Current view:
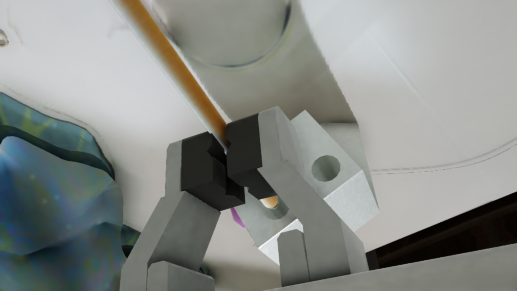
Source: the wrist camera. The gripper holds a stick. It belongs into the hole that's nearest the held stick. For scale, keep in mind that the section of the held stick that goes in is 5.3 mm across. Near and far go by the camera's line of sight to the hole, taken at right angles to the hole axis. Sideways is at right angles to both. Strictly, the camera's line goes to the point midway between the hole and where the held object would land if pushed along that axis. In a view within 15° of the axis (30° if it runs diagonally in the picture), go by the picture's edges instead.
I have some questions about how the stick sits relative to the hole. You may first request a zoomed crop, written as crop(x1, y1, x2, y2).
crop(210, 150, 310, 250)
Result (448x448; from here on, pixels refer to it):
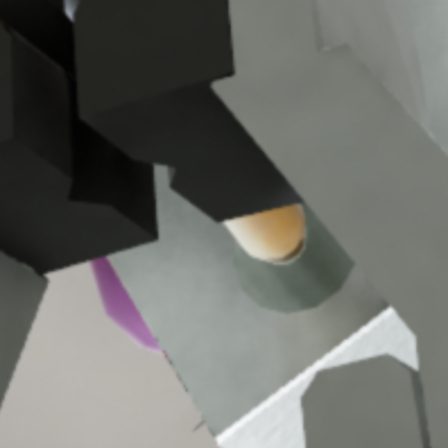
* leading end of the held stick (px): (285, 246)
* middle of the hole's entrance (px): (295, 249)
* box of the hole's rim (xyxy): [233, 188, 358, 312]
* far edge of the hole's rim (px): (256, 207)
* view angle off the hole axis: 31 degrees
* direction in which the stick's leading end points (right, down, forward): [0.42, 0.64, 0.64]
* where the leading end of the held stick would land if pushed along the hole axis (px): (294, 256)
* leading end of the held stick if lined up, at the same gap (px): (286, 239)
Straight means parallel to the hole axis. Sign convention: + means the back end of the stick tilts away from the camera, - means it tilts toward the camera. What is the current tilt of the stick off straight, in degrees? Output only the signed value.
+11
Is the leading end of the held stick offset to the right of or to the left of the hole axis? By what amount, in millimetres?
0 mm
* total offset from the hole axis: 1 mm
